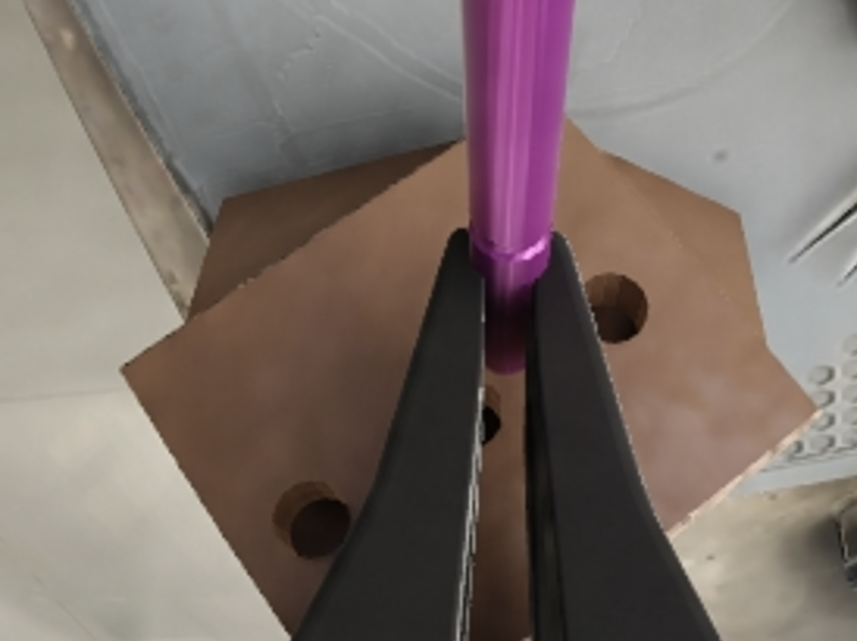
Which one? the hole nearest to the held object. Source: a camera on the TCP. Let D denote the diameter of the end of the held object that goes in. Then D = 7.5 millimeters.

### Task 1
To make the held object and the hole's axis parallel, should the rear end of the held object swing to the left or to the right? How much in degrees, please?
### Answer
left, 1°
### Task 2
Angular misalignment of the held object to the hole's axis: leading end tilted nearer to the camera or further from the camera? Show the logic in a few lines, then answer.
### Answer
Leading end at (506, 352)
50 mm back along its center line: (514, 108)
If it were straight, that would be at (506, 141)
The difference has a component of 33.0 px further from the camera
At about 11.56 px/mm, that's 33.0 / 11.56 = 2.9 mm
Its rear end leans asin(2.9 / 50) = 3° that way, so its leading end points nearer to the camera
Final answer: nearer
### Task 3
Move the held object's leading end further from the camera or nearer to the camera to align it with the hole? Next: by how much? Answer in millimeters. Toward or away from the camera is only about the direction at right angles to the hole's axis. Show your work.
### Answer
Leading end at (506, 352), hole at (464, 412)
Gap along the axis ≈ 11.4 mm
Pushed straight in, it lands at (505, 380)
Its miss has a component of 29.2 px further from the camera
Scale that way ≈ 7.65 px/mm
Offset = 29.2 / 7.65 = 3.8 mm
Final answer: nearer, 3.8 mm
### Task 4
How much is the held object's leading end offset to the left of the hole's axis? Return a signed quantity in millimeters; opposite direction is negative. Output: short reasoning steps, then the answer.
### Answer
Leading end at (506, 352), hole at (464, 412)
Gap along the axis ≈ 11.4 mm
Pushed straight in, it lands at (505, 380)
Its miss has a component of 42.7 px to the right
Scale that way ≈ 7.96 px/mm
Offset = 42.7 / 7.96 = 5.4 mm
Final answer: -5.4
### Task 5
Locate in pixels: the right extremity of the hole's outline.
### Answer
(504, 409)
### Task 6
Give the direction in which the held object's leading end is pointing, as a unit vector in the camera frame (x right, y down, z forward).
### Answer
[0.02, 0.41, 0.91]
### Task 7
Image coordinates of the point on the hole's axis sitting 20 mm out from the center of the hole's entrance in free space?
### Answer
(458, 364)
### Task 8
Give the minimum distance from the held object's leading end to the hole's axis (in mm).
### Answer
6.6 mm
